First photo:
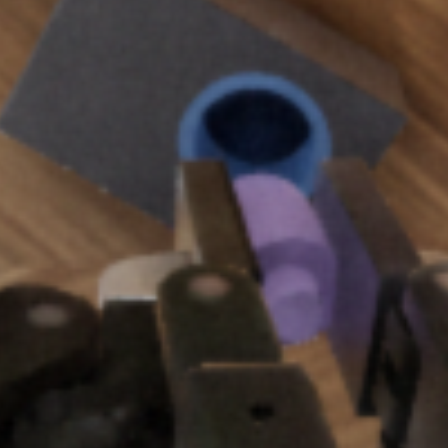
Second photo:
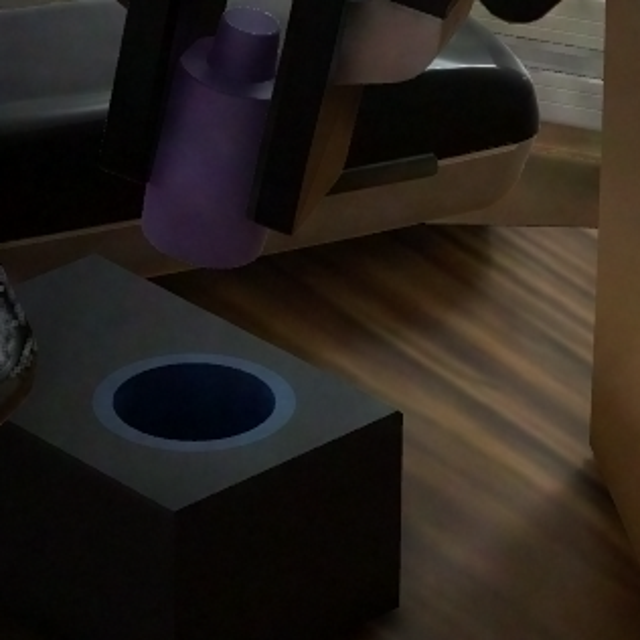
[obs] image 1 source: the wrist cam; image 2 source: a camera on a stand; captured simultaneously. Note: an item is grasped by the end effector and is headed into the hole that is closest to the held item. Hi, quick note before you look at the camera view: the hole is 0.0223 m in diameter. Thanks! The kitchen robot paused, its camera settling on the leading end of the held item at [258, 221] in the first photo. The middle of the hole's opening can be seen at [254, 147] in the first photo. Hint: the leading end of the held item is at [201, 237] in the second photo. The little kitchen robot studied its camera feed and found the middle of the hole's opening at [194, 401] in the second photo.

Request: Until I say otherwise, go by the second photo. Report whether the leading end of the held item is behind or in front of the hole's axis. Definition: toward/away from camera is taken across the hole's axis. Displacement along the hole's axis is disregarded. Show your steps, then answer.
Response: The second photo: leading end at [201, 237], hole at [194, 401]
The first photo: leading end at [258, 221], hole at [254, 147]
Let g be the gap along the axis, d the offset away from the second photo's camera, and s the offset to the right in the second photo
s ≈ 1.1 mm
In the second photo it looks 22.0 mm out along the axis: 0.88 g + 0.48 d = 22.0
In the first photo it looks 11.6 mm out along the axis: 0.35 g - 0.85 d - 0.4 s = 11.6
Solving: g = 26.7 mm, d = -3.2 mm
=> In front

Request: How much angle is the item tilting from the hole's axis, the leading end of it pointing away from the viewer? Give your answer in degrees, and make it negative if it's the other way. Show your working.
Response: If it were straight, the item would be seen about 63° from end-on
It's seen about 61° from end-on
Its tail end leans 63 - 61 = 2° toward the viewer, so its leading end points away from the viewer
=> 2

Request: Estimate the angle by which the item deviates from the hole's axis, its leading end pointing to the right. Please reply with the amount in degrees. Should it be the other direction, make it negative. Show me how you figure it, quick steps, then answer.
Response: Leading end at [201, 237]
30 mm back along its center line: [246, 41]
If it were straight, that would be at [200, 32]
The difference has a component of 45.3 px to the right
At about 7.67 px/mm, that's 45.3 / 7.67 = 5.9 mm
Its tail end leans asin(5.9 / 30) = 11° that way, so its leading end points to the left
=> -11
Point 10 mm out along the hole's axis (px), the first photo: [251, 167]
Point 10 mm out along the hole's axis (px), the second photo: [193, 336]
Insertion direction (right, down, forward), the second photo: [-0.04, 0.88, 0.47]
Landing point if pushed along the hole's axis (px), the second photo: [202, 412]
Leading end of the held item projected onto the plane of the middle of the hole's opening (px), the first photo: [265, 160]

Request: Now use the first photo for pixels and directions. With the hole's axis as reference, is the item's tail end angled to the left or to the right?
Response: Right

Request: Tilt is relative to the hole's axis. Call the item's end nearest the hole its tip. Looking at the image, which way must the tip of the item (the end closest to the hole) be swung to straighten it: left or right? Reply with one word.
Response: right
